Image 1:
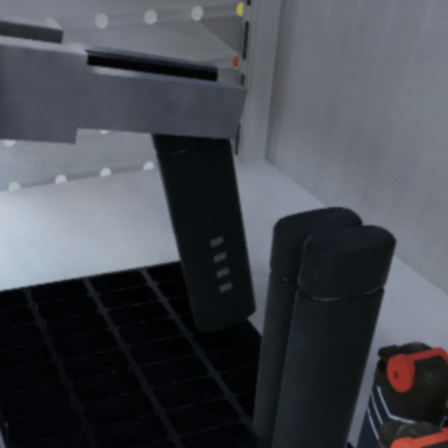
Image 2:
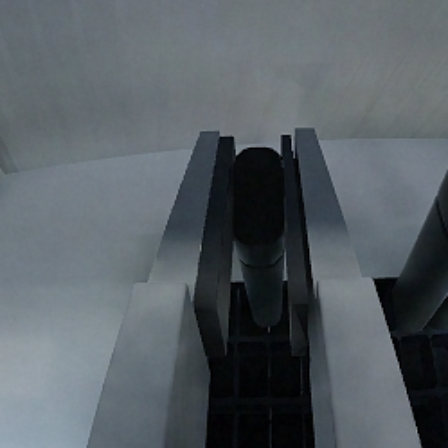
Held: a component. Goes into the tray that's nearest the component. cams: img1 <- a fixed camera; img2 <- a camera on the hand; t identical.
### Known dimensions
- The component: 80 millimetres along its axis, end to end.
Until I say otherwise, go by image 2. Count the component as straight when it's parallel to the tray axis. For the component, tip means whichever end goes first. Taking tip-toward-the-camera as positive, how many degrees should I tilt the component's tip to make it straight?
14 degrees
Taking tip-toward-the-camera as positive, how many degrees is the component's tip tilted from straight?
-14 degrees
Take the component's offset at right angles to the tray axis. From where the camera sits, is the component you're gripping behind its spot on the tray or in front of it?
Behind
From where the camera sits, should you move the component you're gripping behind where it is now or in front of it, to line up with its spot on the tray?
In front
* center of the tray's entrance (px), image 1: [218, 328]
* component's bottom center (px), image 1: [226, 318]
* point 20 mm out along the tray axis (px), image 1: [222, 278]
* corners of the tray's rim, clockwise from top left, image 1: [144, 268], [194, 260], [312, 405], [250, 420]
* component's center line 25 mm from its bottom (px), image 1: [214, 259]
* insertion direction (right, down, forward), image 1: [-0.02, 0.78, 0.63]
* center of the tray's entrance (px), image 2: [268, 309]
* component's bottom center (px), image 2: [266, 298]
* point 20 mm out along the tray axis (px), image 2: [266, 281]
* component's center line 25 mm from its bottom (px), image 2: [264, 277]
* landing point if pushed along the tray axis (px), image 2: [267, 302]
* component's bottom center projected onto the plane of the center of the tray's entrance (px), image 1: [225, 326]
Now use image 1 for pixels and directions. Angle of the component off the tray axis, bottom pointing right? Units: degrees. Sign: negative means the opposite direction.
12
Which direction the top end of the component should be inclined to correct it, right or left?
It should be inclined to the right.
